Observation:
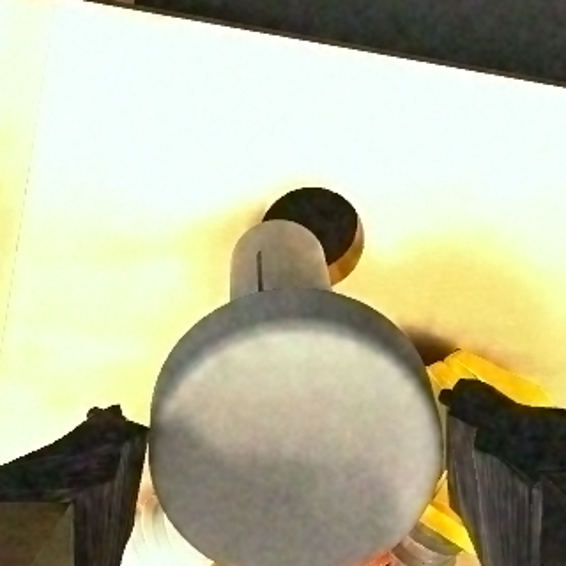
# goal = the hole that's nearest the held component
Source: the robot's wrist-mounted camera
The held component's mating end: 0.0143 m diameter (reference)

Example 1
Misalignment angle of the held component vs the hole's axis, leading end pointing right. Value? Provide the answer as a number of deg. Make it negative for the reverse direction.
0
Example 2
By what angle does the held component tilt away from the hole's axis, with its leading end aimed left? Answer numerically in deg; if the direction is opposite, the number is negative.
0
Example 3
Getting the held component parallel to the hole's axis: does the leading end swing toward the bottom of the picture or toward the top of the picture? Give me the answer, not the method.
down
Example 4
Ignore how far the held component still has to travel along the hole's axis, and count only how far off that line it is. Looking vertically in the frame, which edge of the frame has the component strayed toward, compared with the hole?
The bottom edge
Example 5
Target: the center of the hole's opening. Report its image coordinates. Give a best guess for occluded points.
(311, 238)
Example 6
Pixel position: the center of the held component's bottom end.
(277, 262)
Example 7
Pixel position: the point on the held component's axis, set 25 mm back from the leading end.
(284, 338)
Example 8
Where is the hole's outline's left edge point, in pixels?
(258, 239)
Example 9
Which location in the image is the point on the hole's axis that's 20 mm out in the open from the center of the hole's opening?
(319, 273)
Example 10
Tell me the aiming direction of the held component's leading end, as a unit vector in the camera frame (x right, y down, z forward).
[-0.03, -0.30, 0.95]
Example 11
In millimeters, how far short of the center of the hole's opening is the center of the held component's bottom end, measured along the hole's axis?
Hard to tell when looking along the axis: probably 2 to 23 mm. A side view would help.
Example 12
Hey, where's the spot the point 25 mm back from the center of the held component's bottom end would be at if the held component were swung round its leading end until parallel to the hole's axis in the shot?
(283, 312)
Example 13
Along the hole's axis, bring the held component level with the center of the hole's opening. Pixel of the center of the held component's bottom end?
(276, 252)
